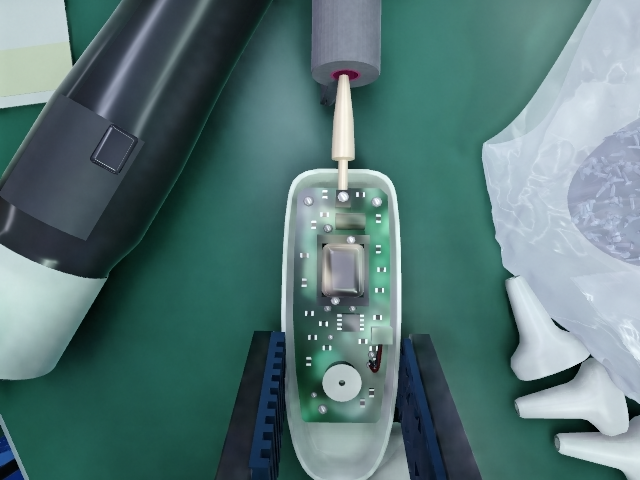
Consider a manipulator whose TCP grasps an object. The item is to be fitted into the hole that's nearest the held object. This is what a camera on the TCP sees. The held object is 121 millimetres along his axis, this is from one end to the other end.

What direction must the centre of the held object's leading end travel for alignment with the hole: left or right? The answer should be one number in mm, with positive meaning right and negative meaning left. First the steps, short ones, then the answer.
Leading end at [343, 76], hole at [345, 75]
Gap along the axis ≈ 1.3 mm
Pushed straight in, it lands at [343, 72]
Its miss has a component of 1.7 px left
Scale that way ≈ 3.35 px/mm
Offset = 1.7 / 3.35 = 0.5 mm
So: +0.5

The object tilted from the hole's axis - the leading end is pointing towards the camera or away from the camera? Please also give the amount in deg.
Away, 1°

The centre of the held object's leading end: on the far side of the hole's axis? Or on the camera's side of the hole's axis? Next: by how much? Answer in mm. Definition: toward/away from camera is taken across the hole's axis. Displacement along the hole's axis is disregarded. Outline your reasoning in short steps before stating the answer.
Leading end at [343, 76], hole at [345, 75]
Gap along the axis ≈ 1.3 mm
Pushed straight in, it lands at [343, 72]
Its miss has a component of 3.2 px towards the camera
Scale that way ≈ 1.37 px/mm
Offset = 3.2 / 1.37 = 2.3 mm
So: Camera's side, 2.3 mm
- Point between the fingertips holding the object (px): [340, 363]
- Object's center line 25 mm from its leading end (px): [343, 160]
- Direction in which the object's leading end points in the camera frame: [0.01, -1.00, 0.02]
